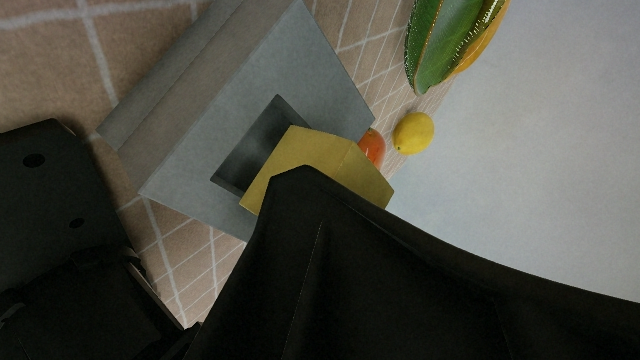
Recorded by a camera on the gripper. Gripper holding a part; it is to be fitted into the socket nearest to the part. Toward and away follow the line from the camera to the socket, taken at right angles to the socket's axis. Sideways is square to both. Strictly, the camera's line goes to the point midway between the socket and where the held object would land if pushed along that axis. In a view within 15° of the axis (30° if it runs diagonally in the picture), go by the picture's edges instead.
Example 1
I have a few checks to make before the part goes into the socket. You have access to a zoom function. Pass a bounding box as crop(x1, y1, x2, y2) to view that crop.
crop(160, 70, 400, 310)
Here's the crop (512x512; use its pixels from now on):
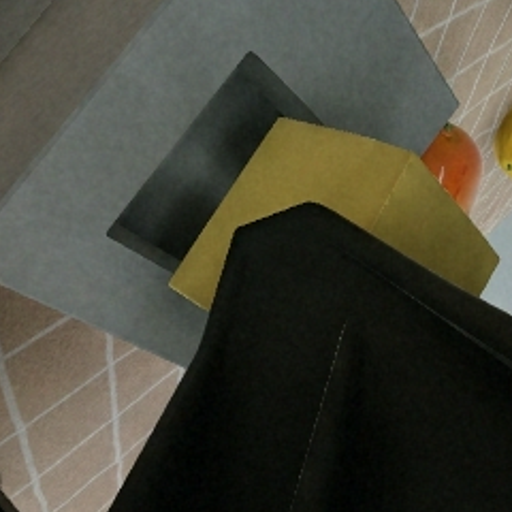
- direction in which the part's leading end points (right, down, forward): [-0.69, -0.27, 0.67]

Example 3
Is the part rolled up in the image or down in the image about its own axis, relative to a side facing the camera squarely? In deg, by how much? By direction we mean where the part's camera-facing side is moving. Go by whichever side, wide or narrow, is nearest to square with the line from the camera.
up, 11°
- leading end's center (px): [282, 242]
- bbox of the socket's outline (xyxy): [103, 45, 365, 321]

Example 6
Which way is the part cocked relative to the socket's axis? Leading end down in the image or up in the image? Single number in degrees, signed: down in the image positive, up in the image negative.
8

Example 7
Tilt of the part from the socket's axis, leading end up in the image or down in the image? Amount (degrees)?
down, 8°

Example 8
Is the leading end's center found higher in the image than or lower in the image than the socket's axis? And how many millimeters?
lower, 4 mm

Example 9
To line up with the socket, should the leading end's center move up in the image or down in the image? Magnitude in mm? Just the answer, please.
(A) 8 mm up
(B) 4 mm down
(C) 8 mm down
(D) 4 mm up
D
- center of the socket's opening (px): [252, 198]

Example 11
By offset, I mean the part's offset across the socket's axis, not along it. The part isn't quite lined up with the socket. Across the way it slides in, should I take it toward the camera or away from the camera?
toward

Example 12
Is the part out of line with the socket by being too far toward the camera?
No
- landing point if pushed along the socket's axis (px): [267, 231]
